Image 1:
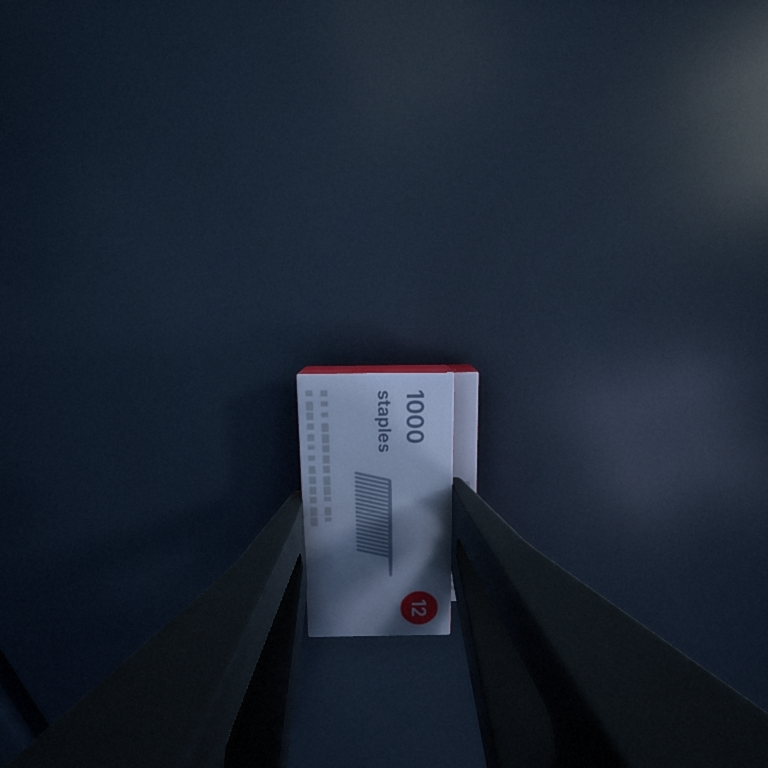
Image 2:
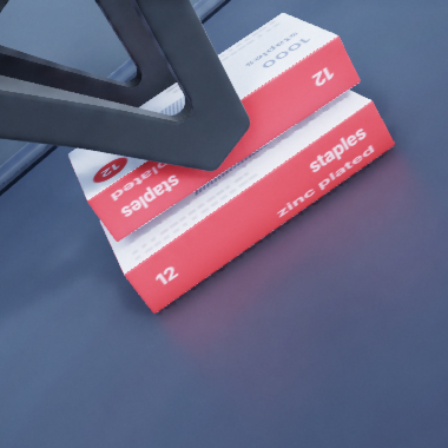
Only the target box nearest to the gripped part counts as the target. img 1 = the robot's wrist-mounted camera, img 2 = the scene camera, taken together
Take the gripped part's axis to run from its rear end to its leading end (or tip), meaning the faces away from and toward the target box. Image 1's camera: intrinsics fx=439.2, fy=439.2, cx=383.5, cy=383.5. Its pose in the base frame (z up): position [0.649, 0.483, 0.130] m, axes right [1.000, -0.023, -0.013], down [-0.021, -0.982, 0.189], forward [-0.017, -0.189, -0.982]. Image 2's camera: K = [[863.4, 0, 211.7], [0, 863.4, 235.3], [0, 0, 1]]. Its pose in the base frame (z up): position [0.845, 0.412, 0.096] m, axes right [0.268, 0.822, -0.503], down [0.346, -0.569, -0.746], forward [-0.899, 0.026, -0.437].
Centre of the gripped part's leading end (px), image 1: [377, 490]
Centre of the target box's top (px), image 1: [410, 494]
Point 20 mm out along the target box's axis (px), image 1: [415, 532]
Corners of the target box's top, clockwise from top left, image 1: [338, 373], [480, 370], [476, 603], [348, 605]
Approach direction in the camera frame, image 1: [0.01, -0.19, 0.98]
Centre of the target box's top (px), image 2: [225, 163]
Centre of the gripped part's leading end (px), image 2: [218, 140]
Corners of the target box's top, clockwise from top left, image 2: [96, 219], [312, 70], [374, 99], [121, 274]
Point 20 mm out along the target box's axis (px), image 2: [181, 95]
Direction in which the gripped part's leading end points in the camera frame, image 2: [0.48, 0.75, 0.46]
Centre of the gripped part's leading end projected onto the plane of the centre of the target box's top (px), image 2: [223, 148]
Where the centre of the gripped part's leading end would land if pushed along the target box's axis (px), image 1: [377, 486]
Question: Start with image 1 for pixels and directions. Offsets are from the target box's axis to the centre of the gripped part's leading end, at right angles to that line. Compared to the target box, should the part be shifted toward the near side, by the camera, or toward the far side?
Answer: Toward the far side, 2 mm.
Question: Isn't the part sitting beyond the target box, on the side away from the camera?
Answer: No
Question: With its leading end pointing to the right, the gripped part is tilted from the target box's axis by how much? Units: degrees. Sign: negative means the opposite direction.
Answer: -1.4
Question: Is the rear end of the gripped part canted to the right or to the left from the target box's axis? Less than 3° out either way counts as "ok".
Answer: ok
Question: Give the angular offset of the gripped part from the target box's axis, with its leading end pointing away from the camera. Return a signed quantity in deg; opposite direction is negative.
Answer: 1.0
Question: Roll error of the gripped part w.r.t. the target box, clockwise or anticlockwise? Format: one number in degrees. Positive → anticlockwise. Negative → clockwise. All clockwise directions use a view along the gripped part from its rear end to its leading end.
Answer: -0.7
